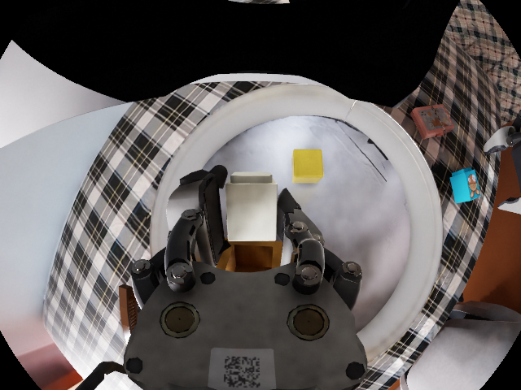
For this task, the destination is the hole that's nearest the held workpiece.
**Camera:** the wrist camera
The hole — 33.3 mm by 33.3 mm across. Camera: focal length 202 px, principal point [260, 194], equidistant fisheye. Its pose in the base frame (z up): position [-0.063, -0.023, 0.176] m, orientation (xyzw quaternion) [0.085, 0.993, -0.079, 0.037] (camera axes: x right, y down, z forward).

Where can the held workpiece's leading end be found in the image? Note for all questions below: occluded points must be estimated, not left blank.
[252, 232]

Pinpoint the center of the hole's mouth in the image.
[250, 258]

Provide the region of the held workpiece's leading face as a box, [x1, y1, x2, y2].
[227, 224, 276, 241]

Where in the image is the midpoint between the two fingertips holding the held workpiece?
[252, 198]

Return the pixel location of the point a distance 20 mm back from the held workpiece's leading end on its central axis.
[251, 204]

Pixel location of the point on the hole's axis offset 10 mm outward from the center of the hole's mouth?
[250, 248]

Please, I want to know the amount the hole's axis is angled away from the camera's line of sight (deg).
48

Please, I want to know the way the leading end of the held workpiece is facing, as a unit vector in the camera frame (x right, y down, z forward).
[0.00, 0.98, 0.20]

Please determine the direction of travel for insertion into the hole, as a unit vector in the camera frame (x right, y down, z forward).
[0.01, 0.91, 0.41]

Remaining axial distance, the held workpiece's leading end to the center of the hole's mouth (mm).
25.5 mm

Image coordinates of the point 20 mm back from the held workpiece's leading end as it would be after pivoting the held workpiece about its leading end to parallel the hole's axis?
[251, 207]

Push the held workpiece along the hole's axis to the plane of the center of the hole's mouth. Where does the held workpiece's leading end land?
[253, 259]

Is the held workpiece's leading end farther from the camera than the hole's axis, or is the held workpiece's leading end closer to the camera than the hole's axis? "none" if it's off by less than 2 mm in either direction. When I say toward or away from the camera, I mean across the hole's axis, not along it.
none

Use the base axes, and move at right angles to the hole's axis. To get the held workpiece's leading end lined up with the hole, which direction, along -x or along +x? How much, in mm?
2.0 mm +x

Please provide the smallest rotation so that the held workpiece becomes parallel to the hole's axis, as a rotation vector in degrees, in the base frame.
[-12, 2, -1]

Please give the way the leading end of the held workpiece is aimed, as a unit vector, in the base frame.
[0.18, 0.92, -0.34]

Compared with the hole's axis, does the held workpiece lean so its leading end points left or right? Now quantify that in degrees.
1 degree left

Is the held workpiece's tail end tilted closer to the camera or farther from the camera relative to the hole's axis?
farther

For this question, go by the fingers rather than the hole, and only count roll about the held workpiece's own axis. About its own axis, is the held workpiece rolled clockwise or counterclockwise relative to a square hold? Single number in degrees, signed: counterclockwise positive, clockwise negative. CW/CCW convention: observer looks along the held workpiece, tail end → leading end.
0

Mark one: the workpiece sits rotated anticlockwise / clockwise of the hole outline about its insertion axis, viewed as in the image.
anticlockwise

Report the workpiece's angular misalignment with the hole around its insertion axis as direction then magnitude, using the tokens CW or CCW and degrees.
CCW 7

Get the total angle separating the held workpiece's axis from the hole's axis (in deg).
13
